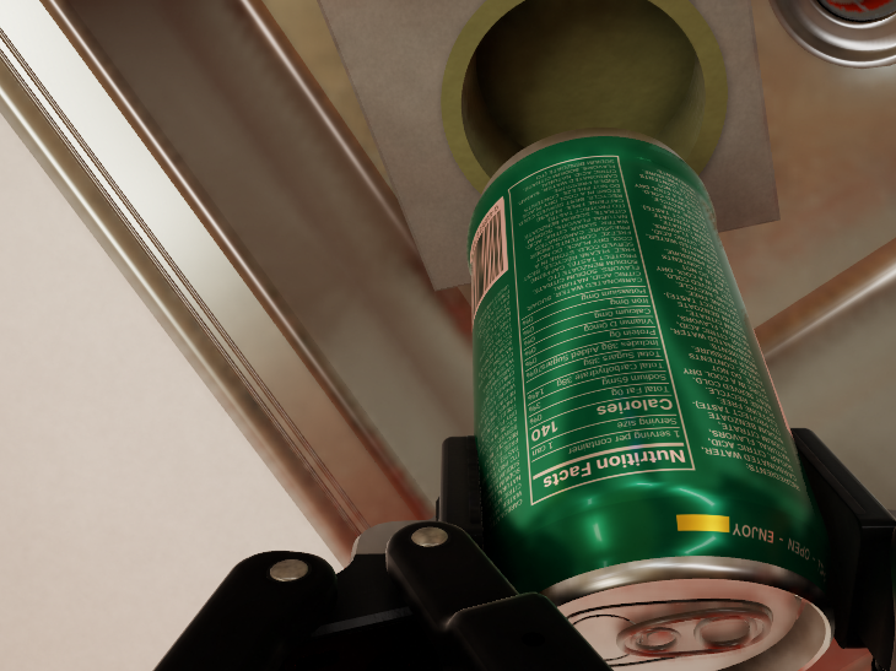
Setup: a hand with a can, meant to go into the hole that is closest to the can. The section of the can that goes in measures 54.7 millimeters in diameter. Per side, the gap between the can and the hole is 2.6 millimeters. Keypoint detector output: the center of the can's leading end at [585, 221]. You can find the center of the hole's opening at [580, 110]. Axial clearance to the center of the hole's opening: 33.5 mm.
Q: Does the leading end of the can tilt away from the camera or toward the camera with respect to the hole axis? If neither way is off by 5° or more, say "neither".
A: toward
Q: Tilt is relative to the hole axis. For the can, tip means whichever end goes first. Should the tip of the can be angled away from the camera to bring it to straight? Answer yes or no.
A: yes
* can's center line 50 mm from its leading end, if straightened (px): [580, 357]
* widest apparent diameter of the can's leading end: 230 px
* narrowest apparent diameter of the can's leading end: 174 px
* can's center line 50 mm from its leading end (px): [615, 391]
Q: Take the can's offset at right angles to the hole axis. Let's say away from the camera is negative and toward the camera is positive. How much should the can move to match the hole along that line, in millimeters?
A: +12.6 mm
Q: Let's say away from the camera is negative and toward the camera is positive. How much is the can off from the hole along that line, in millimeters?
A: -12.6 mm
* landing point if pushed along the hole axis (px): [588, 156]
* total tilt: 13°
